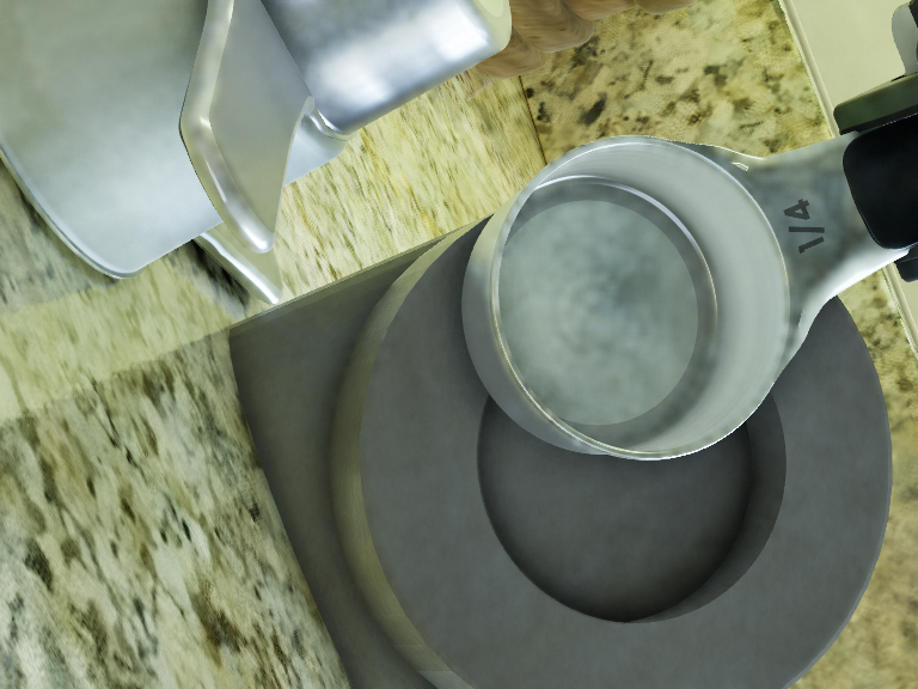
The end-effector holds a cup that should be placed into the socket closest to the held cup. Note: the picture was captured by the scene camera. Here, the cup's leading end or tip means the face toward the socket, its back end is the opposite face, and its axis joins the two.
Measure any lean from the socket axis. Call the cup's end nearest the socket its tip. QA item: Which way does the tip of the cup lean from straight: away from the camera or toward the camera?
The tip leans 3.3° toward the camera.

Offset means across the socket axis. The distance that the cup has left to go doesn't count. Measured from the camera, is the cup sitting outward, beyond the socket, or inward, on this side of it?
Inward

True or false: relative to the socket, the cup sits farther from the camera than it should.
False

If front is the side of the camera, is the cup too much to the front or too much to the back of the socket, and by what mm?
Too much to the front, 2.6 mm.

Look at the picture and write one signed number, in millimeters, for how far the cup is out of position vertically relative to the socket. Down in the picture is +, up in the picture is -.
-28.9 mm
